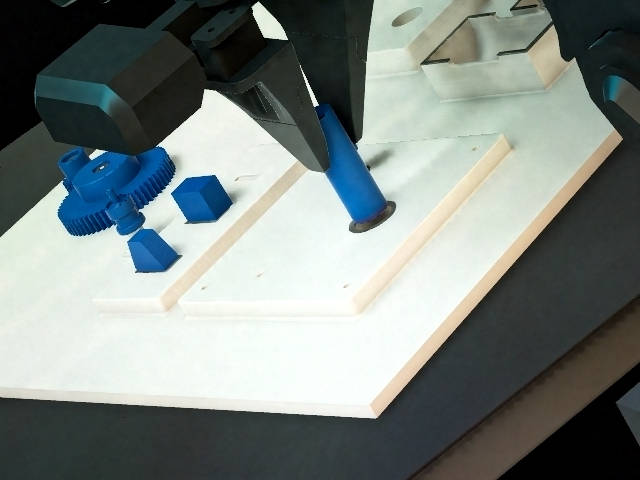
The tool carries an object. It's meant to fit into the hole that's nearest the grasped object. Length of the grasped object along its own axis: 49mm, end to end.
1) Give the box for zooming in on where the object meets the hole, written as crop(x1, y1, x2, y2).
crop(280, 110, 440, 270)
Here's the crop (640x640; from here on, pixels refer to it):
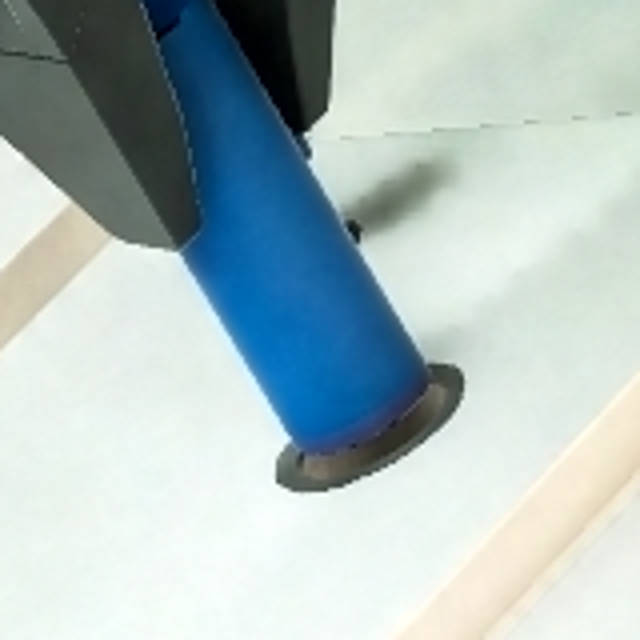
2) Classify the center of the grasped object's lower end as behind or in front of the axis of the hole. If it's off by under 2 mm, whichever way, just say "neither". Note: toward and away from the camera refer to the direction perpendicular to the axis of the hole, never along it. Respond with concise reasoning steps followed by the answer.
Bottom at (363, 411), hole at (371, 427)
Gap along the axis ≈ 0.2 mm
Pushed straight in, it lands at (364, 412)
Its miss has a component of 16.0 px away from the viewer
Scale that way ≈ 3.78 px/mm
Offset = 16.0 / 3.78 = 4.2 mm
Final answer: Behind
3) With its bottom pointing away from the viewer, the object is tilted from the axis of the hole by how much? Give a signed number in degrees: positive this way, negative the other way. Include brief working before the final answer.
If it were straight, the object would be seen about 67° from end-on
It's seen about 67° from end-on
Its top leans 67 - 67 = 0°
Final answer: 0
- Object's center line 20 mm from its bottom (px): (270, 254)
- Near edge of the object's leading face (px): (379, 437)
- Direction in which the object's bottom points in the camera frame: [0.48, 0.79, 0.38]
